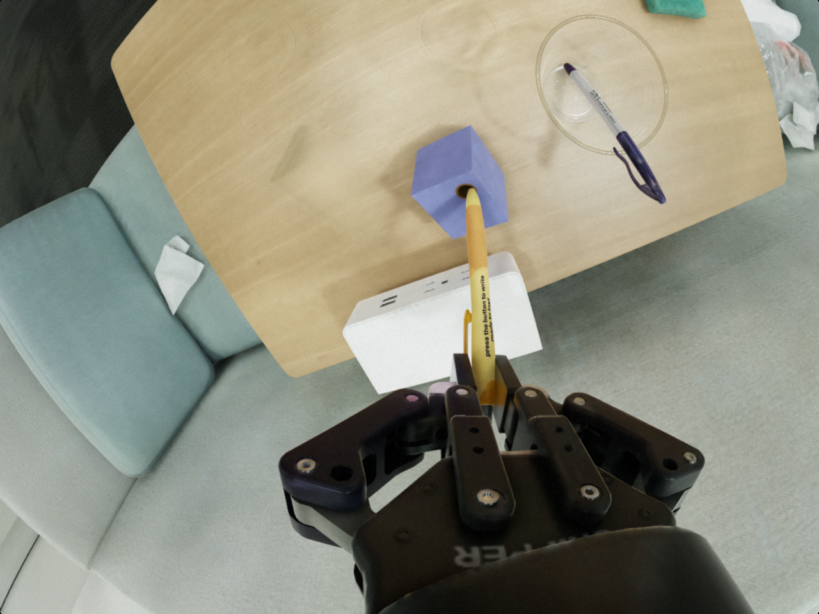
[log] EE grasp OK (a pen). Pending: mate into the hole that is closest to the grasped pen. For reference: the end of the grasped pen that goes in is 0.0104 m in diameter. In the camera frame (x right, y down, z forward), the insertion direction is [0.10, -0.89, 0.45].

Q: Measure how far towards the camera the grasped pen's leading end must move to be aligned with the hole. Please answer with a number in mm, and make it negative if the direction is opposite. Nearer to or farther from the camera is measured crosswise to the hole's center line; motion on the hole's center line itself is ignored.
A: -3
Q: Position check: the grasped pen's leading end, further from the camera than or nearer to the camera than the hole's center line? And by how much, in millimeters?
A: 3 mm nearer
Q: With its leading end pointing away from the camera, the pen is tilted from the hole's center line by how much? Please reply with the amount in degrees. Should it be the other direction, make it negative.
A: -3
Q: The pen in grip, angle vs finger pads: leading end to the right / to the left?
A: left
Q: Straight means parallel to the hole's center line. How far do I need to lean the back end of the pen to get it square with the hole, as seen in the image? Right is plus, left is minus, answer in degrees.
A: -4°
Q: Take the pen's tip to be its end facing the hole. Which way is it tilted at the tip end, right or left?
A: left
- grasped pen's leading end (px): [471, 190]
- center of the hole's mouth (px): [466, 191]
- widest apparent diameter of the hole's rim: 17 px
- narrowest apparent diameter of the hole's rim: 12 px
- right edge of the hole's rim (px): [475, 191]
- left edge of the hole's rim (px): [457, 191]
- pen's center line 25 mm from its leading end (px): [474, 221]
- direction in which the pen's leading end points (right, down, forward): [0.03, -0.91, 0.41]
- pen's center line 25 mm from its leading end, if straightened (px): [471, 219]
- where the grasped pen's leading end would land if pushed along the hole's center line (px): [471, 188]
